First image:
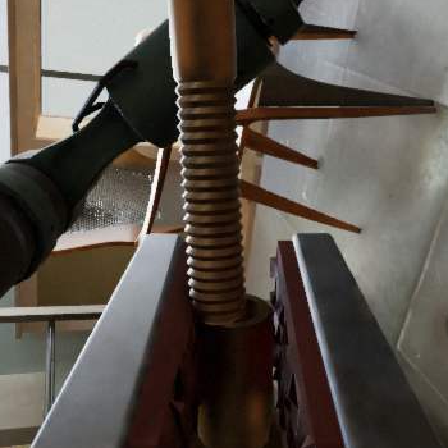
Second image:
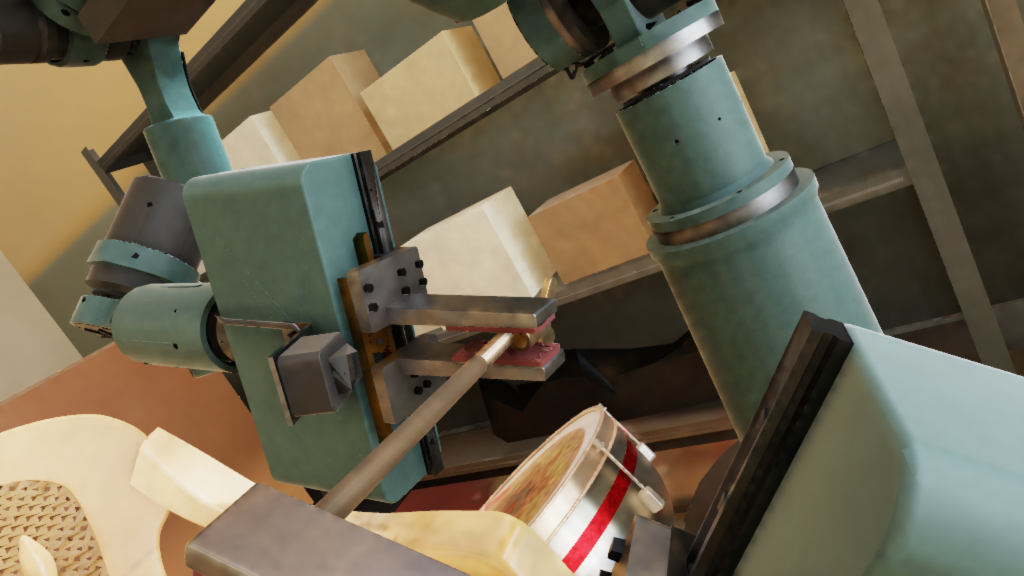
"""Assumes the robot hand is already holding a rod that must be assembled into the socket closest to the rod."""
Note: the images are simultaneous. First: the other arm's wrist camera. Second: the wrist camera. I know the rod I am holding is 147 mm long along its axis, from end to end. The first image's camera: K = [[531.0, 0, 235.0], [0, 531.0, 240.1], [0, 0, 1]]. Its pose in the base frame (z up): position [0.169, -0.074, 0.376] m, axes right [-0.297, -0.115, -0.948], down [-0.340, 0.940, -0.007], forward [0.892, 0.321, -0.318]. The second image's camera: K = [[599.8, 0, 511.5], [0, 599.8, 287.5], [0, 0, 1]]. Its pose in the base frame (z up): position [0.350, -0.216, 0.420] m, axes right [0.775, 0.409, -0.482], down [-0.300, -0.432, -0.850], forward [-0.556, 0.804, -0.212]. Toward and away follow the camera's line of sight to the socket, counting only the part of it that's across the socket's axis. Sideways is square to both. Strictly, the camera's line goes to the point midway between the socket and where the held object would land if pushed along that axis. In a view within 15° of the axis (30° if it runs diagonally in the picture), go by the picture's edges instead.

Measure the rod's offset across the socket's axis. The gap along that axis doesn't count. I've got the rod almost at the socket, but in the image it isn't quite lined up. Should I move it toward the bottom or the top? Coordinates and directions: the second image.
bottom
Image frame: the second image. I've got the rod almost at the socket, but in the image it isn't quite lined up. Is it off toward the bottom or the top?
top
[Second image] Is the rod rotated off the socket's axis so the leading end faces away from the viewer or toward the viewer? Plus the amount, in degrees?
away, 8 degrees
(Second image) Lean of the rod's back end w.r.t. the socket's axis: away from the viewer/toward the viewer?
toward
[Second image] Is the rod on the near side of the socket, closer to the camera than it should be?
No
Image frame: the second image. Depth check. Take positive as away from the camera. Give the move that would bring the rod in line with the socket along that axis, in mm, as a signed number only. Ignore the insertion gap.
-3
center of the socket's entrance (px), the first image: (233, 309)
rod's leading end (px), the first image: (219, 318)
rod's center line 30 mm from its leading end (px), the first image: (202, 35)
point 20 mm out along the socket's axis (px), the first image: (231, 143)
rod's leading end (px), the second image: (506, 337)
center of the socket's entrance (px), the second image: (518, 340)
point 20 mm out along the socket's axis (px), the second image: (492, 363)
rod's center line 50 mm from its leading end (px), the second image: (446, 396)
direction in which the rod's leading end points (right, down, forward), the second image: [0.34, -0.28, 0.90]
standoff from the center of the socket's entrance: 1 mm
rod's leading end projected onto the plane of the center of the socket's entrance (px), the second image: (507, 335)
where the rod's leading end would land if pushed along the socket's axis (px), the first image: (219, 327)
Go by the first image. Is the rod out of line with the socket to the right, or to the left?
left
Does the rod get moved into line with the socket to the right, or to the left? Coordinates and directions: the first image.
right
